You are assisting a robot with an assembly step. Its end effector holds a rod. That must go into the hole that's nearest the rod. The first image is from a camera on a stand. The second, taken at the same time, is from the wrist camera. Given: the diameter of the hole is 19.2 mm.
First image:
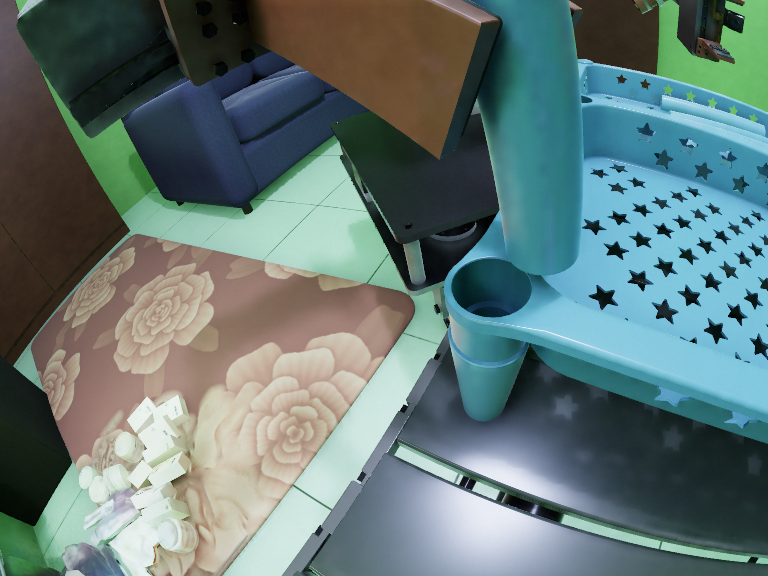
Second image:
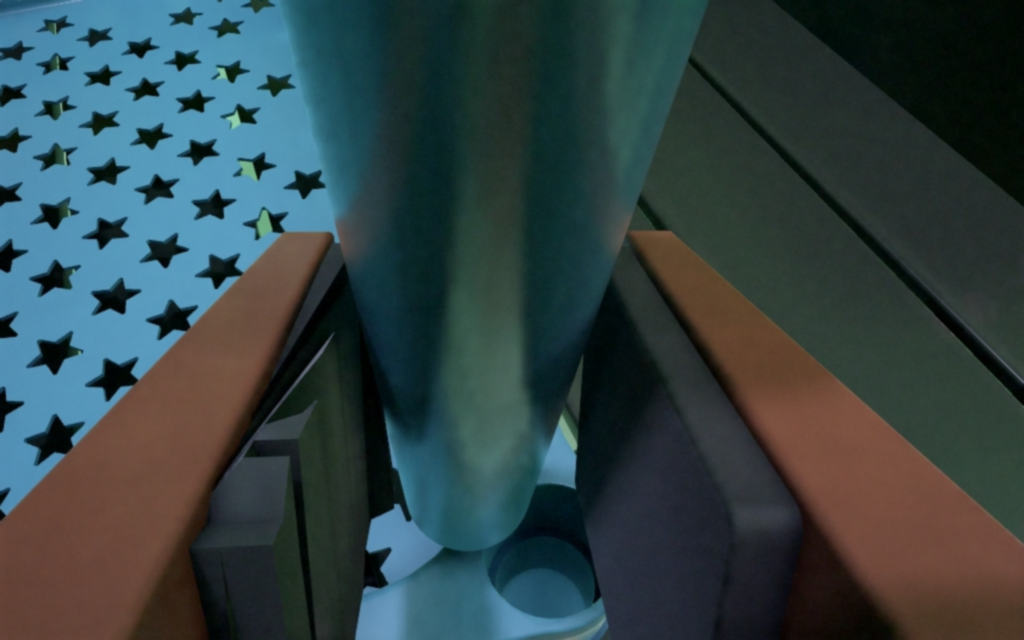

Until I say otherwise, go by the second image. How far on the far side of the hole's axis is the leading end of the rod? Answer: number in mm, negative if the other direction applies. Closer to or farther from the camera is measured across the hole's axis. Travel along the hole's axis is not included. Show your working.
The second image: leading end at (468, 490), hole at (549, 546)
The first image: leading end at (542, 252), hole at (491, 284)
Let g be the gap along the axis, d the offset away from the second image's camera, and s the offset to the right in the second image
s ≈ -11.7 mm
In the second image it looks 5.9 mm out along the axis: 0.34 g + 0.93 d + 0.15 s = 5.9
In the first image it looks 7.9 mm out along the axis: 0.69 g - 0.47 d - 0.55 s = 7.9
Solving: g = 6.2 mm, d = 6.0 mm
Final answer: 6.0
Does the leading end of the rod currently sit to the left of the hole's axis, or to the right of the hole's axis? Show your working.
Leading end at (468, 490), hole at (549, 546)
Gap along the axis ≈ 6.2 mm
Pushed straight in, it lands at (470, 507)
Its miss has a component of 79.7 px to the left
Scale that way ≈ 6.84 px/mm
Offset = 79.7 / 6.84 = 11.7 mm
Final answer: Left
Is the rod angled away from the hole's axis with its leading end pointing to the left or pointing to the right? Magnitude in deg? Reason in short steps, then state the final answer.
Leading end at (468, 490)
50 mm back along its center line: (477, 301)
If it were straight, that would be at (441, 252)
The difference has a component of 38.0 px to the right
At about 11.84 px/mm, that's 38.0 / 11.84 = 3.2 mm
Its back end leans asin(3.2 / 50) = 4° that way, so its leading end points to the left
Final answer: Left, 4 degrees
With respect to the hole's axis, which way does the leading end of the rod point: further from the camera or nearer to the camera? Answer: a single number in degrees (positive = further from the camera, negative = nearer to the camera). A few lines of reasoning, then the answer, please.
Leading end at (468, 490)
50 mm back along its center line: (477, 301)
If it were straight, that would be at (441, 252)
The difference has a component of 46.4 px nearer to the camera
At about 9.07 px/mm, that's 46.4 / 9.07 = 5.1 mm
Its back end leans asin(5.1 / 50) = 6° that way, so its leading end points further from the camera
Final answer: 6
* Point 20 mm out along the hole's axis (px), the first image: (492, 215)
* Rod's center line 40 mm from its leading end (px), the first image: (526, 78)
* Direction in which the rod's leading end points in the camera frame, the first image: [0.31, 0.69, 0.65]
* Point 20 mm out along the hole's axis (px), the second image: (557, 489)
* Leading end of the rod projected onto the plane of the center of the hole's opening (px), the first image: (540, 271)
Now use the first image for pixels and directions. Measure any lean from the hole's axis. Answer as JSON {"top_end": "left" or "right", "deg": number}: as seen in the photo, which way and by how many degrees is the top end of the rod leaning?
{"top_end": "left", "deg": 7}
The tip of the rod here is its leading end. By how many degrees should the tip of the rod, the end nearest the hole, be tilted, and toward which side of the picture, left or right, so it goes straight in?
7° to the left
